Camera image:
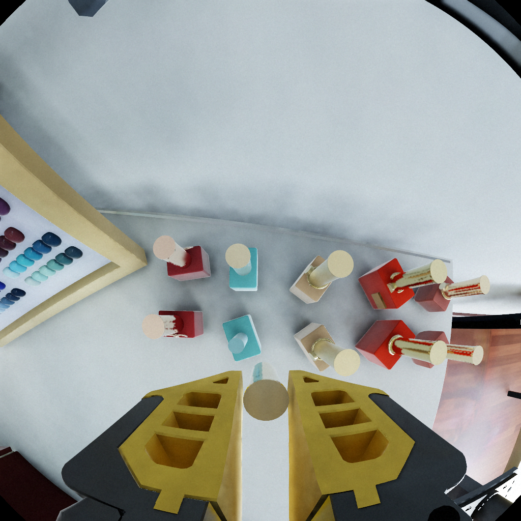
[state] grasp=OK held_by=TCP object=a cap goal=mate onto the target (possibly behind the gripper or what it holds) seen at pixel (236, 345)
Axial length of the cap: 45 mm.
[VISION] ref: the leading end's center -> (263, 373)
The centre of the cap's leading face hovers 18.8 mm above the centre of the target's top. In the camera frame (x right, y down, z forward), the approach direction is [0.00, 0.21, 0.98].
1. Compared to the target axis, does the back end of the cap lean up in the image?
Yes
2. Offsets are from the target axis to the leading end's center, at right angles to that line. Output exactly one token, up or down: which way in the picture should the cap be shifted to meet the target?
up
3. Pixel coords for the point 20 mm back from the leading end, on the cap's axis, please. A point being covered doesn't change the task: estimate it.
(264, 383)
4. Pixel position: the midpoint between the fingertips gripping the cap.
(265, 378)
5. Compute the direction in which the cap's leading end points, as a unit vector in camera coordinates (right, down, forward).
[0.00, 0.26, 0.96]
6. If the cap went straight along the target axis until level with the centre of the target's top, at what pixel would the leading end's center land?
(263, 365)
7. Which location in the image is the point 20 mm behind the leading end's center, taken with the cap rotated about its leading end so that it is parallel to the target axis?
(264, 385)
